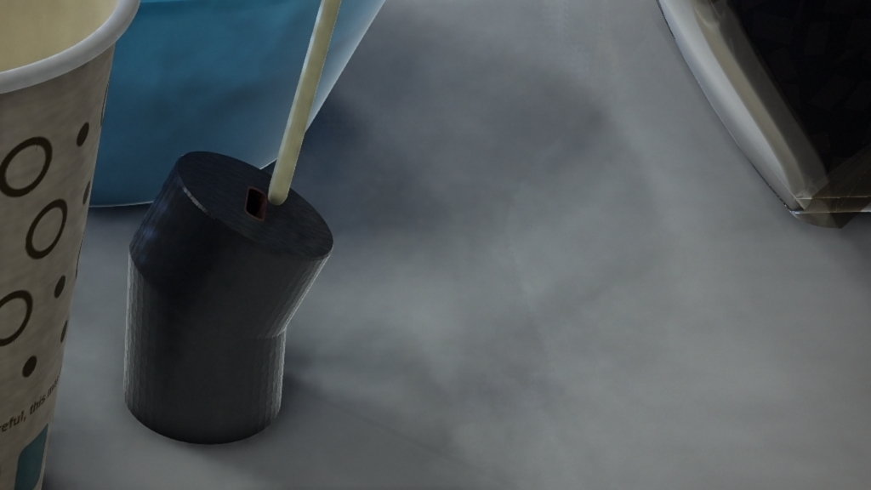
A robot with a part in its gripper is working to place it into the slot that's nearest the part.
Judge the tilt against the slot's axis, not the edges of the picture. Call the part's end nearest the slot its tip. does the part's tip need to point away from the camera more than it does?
yes
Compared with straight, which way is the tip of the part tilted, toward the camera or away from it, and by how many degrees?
Toward the camera, 16°
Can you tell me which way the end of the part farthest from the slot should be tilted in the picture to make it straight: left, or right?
Right
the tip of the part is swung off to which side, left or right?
right
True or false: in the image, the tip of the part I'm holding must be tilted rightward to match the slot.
False
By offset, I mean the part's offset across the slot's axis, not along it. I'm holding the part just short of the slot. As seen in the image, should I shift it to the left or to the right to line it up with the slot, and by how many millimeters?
To the left, 3.3 mm
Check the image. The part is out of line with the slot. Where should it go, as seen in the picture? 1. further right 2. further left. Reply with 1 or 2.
2
